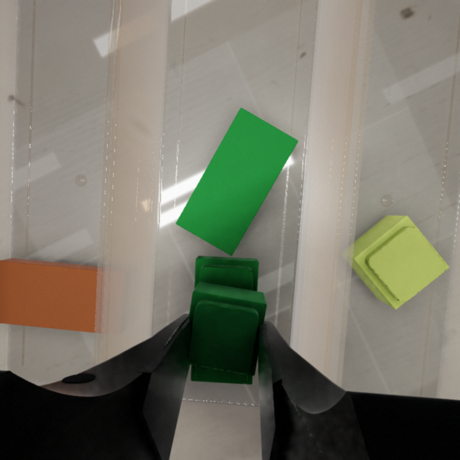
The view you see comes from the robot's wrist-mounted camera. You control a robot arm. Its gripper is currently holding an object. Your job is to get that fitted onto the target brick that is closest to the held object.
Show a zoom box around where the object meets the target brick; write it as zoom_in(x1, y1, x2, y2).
zoom_in(70, 170, 320, 420)
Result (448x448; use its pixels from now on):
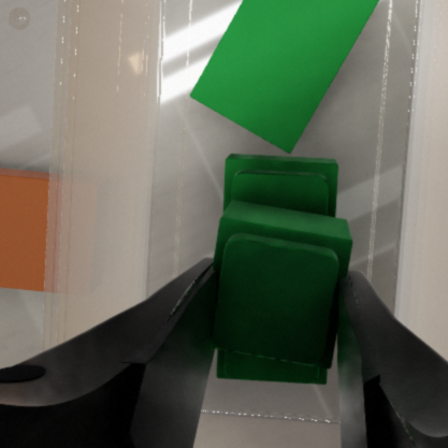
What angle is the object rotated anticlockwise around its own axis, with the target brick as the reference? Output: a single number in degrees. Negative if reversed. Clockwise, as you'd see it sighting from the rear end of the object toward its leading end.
-7
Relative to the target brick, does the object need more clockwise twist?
No.
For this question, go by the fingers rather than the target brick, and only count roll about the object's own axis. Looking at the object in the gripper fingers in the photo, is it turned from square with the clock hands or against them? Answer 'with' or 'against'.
with
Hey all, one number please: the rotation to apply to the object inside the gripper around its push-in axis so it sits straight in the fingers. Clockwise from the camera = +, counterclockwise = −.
-7°
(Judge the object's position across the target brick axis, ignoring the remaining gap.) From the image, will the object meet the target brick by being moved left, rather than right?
Yes
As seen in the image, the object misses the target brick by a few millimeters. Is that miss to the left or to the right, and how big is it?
To the right, 0.8 mm
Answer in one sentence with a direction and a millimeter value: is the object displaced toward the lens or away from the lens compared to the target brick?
It is displaced 4.2 mm toward the lens.
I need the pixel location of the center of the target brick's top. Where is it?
[275, 279]
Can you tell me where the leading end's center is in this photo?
[280, 266]
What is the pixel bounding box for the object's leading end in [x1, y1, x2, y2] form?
[213, 199, 347, 332]
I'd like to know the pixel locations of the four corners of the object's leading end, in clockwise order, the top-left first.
[231, 199], [347, 219], [328, 332], [213, 312]
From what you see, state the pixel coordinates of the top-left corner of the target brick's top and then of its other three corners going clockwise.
[231, 170], [330, 175], [319, 385], [222, 380]
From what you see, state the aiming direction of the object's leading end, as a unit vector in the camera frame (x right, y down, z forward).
[0.04, -0.06, 1.00]
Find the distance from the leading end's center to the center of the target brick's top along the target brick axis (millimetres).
1.3
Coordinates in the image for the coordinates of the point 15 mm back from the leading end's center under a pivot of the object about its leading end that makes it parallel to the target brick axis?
[277, 287]
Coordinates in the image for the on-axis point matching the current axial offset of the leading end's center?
[275, 281]
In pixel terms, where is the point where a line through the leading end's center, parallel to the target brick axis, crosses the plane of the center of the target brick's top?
[280, 264]
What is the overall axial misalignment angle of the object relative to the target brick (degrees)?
1
